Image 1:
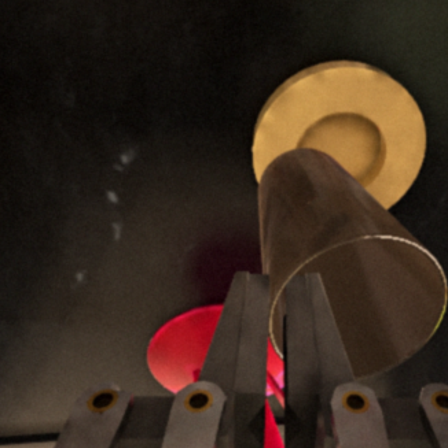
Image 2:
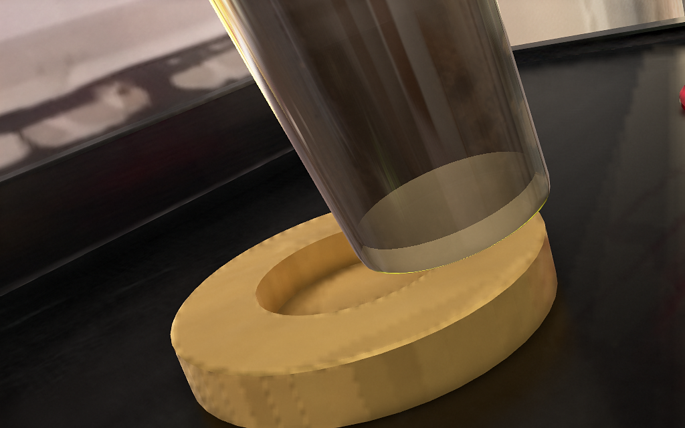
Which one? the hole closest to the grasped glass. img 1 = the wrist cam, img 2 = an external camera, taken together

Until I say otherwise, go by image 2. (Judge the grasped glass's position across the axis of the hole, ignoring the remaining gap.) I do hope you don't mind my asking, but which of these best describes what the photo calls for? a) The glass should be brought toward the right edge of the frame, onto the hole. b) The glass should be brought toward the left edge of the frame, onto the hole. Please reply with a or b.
b

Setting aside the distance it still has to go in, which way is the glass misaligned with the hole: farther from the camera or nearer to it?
Nearer

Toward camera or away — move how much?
5 mm away from the camera.

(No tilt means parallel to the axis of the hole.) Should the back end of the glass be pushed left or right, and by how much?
Right, 8°

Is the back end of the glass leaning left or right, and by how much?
Left, 8°

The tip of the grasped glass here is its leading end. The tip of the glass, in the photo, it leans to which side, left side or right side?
right
